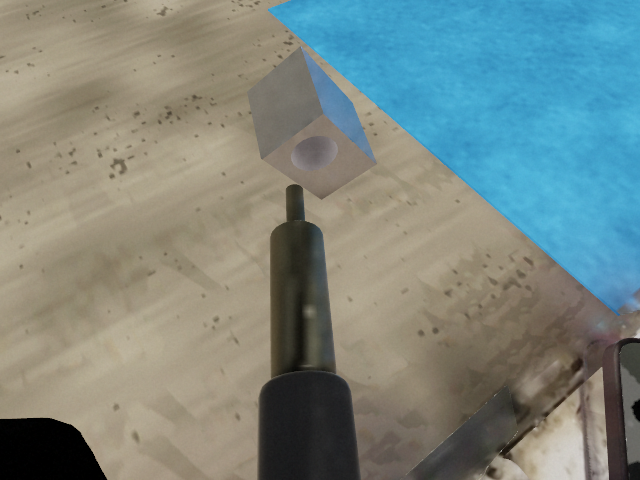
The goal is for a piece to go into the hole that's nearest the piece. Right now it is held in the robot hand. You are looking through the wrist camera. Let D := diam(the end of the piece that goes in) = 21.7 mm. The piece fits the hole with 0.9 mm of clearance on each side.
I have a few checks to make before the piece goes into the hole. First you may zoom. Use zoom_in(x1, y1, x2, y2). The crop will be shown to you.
zoom_in(80, 10, 410, 340)
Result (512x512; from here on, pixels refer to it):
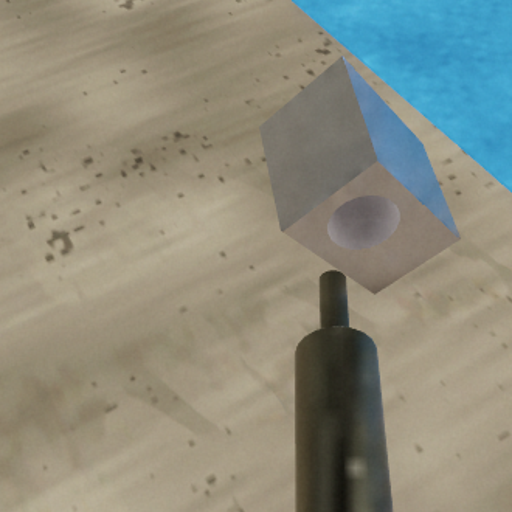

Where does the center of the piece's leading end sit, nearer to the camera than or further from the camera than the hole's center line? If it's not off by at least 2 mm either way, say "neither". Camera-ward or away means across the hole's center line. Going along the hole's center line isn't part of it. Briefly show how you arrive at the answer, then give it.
Leading end at (332, 279), hole at (364, 223)
Gap along the axis ≈ 25.3 mm
Pushed straight in, it lands at (316, 217)
Its miss has a component of 19.1 px nearer to the camera
Scale that way ≈ 2.24 px/mm
Offset = 19.1 / 2.24 = 8.5 mm
Final answer: Nearer

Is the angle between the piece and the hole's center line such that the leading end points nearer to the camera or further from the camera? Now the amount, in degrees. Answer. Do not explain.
5° further
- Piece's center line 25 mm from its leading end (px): (336, 348)
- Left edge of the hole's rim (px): (328, 233)
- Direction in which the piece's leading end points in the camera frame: [-0.07, -0.81, 0.59]
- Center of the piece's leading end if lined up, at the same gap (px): (382, 284)
